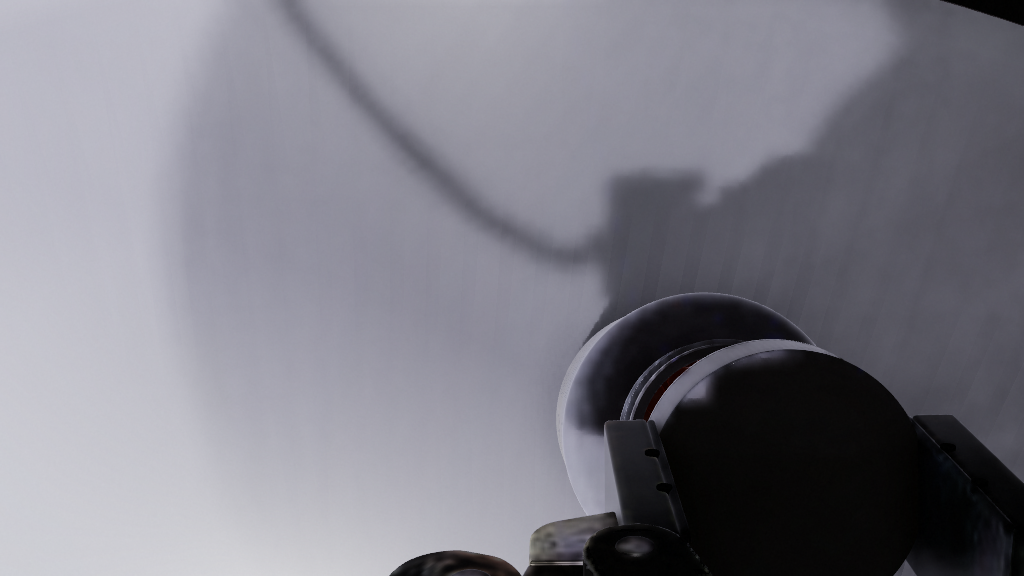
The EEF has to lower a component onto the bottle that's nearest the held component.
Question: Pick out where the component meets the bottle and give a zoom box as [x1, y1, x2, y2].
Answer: [480, 86, 970, 576]
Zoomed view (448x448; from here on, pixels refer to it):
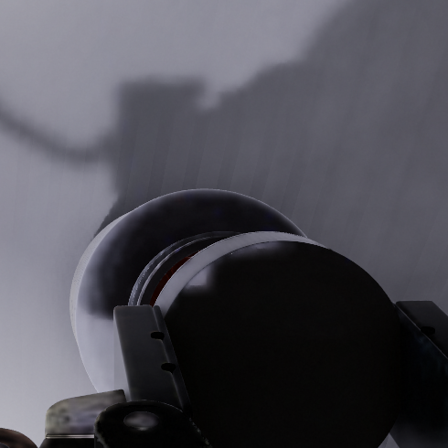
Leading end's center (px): (265, 352)
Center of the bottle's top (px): (228, 328)
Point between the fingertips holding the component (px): (267, 359)
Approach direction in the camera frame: [0.02, 0.07, 1.00]
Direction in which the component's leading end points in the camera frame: [0.00, -0.06, 1.00]
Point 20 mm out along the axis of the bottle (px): (248, 336)

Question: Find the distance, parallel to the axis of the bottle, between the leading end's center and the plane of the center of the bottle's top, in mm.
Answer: Can't tell exactly when looking along the axis: roughly 12 to 33 mm. A side view would help.
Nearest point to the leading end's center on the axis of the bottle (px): (255, 339)
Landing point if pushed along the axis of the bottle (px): (236, 339)

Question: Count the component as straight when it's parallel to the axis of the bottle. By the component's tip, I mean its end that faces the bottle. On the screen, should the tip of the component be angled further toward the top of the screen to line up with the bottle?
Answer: No

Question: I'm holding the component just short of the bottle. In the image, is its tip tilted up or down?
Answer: Up

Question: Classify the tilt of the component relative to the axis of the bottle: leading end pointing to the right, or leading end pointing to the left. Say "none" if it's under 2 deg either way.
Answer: none

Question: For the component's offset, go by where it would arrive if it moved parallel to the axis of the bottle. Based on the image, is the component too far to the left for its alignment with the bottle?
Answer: No

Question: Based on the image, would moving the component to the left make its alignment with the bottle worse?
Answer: No
